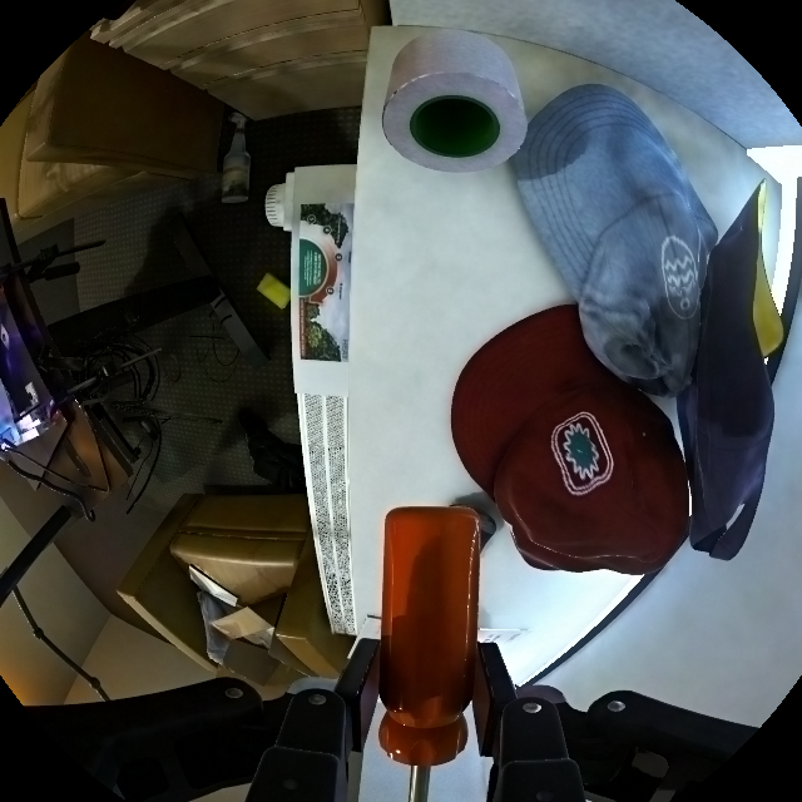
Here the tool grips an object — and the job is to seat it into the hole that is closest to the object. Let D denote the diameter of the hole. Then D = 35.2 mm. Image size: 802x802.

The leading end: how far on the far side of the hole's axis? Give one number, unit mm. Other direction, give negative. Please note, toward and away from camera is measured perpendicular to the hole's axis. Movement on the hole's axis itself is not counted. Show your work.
Leading end at [432, 507], hole at [454, 128]
Gap along the axis ≈ 151.7 mm
Pushed straight in, it lands at [450, 127]
Its miss has a component of 1.4 px to the near side
Scale that way ≈ 1.6 px/mm
Offset = 1.4 / 1.6 = 0.9 mm
Final answer: -0.9

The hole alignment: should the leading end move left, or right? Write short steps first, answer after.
Leading end at [432, 507], hole at [454, 128]
Gap along the axis ≈ 151.7 mm
Pushed straight in, it lands at [450, 127]
Its miss has a component of 4.5 px left
Scale that way ≈ 2.31 px/mm
Offset = 4.5 / 2.31 = 1.9 mm
Final answer: right

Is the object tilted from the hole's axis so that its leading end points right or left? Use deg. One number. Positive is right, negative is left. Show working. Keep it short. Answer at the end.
Leading end at [432, 507]
50 mm back along its center line: [428, 659]
If it were straight, that would be at [418, 637]
The difference has a component of 11.7 px right
At about 3.02 px/mm, that's 11.7 / 3.02 = 3.9 mm
Its back end leans asin(3.9 / 50) = 4° that way, so its leading end points left
Final answer: -4

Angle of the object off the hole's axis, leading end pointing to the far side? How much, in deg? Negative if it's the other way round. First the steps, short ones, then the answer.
Leading end at [432, 507]
50 mm back along its center line: [428, 659]
If it were straight, that would be at [418, 637]
The difference has a component of 25.4 px to the near side
At about 1.72 px/mm, that's 25.4 / 1.72 = 14.8 mm
Its back end leans asin(14.8 / 50) = 17° that way, so its leading end points to the far side
Final answer: 17
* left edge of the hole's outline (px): [414, 128]
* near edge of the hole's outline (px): [454, 98]
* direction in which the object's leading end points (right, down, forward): [0.03, -0.93, 0.36]
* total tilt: 18°
